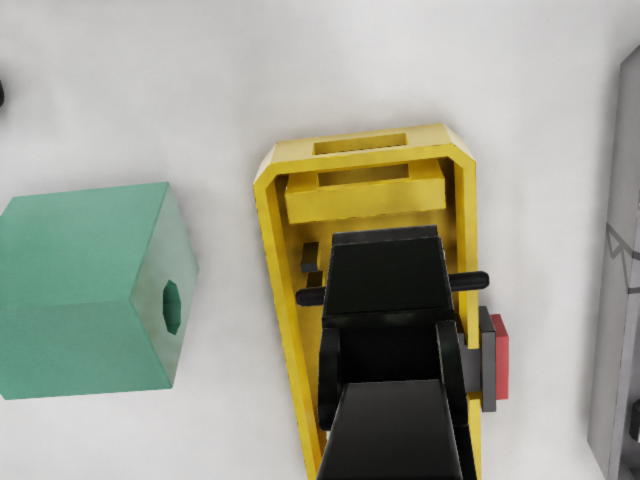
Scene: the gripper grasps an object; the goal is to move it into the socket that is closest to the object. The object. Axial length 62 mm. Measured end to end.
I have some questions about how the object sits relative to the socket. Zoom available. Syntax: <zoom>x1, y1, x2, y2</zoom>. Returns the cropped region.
<zoom>100, 200, 370, 470</zoom>
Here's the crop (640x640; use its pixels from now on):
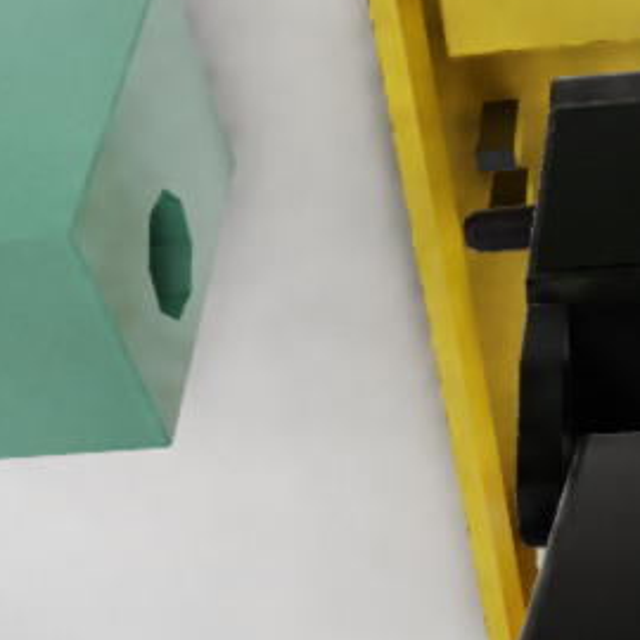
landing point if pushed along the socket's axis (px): [165, 257]
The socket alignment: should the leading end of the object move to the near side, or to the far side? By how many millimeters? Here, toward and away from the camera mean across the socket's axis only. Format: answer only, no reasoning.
2.4 mm to the far side
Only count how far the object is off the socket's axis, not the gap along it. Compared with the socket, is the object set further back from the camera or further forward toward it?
Further forward
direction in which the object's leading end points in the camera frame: [-0.99, 0.11, 0.09]
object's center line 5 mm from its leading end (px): [500, 229]
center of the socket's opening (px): [171, 254]
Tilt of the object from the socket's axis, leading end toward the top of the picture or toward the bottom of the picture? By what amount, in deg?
1° down
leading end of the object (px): [464, 233]
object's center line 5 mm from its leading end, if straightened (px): [500, 230]
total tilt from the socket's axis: 1°
